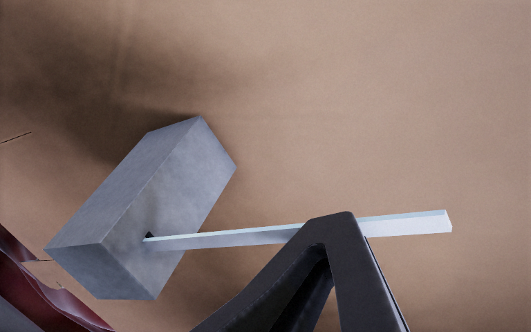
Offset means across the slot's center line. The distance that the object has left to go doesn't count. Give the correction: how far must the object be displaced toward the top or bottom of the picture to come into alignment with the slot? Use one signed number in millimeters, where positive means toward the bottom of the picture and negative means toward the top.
-2 mm
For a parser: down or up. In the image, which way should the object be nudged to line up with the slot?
up
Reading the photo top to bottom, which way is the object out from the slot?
Toward the bottom
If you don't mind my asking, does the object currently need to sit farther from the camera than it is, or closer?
farther
